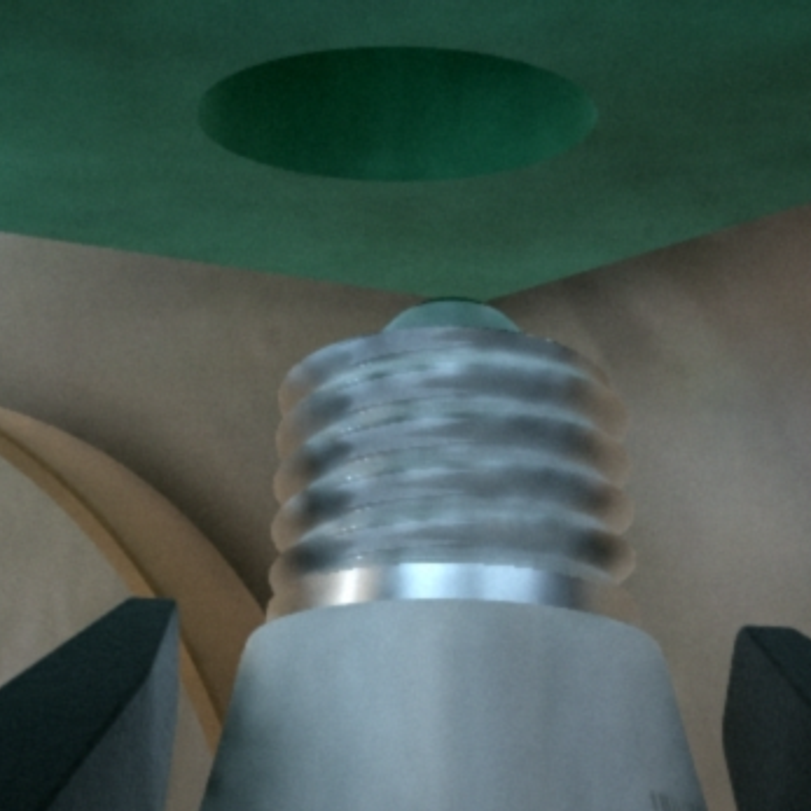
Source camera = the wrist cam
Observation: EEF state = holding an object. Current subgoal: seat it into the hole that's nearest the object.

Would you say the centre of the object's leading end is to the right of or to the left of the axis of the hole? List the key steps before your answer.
Leading end at (450, 311), hole at (393, 122)
Gap along the axis ≈ 15.4 mm
Pushed straight in, it lands at (454, 123)
Its miss has a component of 60.3 px to the right
Scale that way ≈ 12.52 px/mm
Offset = 60.3 / 12.52 = 4.8 mm
So: right
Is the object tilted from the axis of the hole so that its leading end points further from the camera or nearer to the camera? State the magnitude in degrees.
15° further
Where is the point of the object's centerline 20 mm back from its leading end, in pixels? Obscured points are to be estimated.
(450, 554)
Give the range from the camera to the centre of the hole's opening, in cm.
12.2 cm
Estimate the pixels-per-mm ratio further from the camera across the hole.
4.2
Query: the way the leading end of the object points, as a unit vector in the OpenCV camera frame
[0.05, -0.92, 0.38]
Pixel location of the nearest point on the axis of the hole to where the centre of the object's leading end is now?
(389, 310)
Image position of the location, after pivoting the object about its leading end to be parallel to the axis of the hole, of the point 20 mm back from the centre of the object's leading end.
(446, 566)
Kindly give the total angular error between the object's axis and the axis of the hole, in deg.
15
